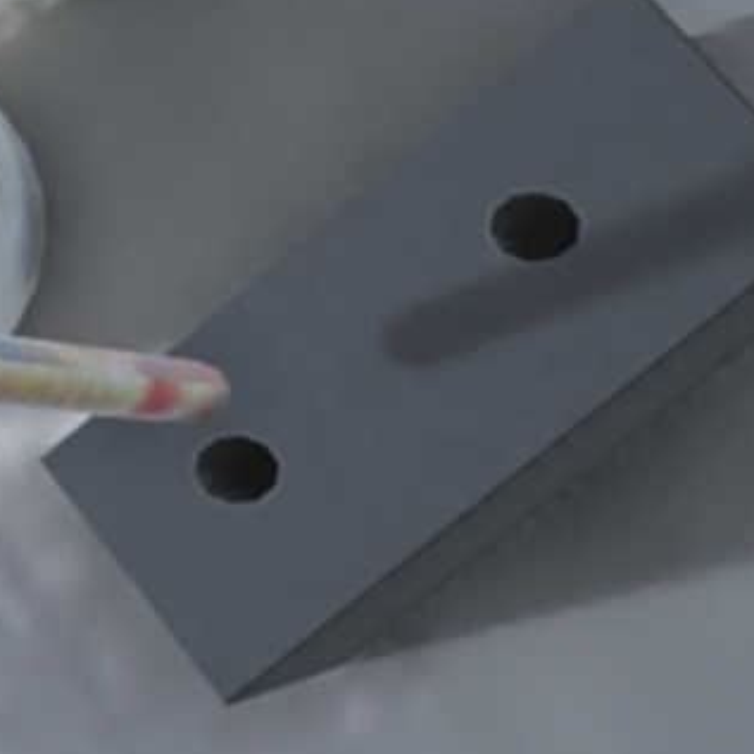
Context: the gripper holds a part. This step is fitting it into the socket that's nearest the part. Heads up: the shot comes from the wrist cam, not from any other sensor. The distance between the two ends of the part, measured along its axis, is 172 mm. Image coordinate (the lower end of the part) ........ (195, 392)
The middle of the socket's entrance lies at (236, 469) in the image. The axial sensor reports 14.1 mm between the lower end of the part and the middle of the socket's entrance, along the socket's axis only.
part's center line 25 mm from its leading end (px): (55, 377)
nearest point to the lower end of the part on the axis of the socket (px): (189, 472)
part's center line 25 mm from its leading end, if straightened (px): (98, 388)
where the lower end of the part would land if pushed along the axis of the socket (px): (242, 394)

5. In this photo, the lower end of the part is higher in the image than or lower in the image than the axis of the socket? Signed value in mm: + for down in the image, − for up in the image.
-6

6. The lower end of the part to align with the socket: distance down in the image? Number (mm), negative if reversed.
6

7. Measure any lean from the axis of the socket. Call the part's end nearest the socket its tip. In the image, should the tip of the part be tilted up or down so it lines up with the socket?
up

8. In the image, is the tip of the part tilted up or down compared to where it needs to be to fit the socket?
down

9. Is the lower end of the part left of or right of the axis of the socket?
right
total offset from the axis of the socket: 6 mm
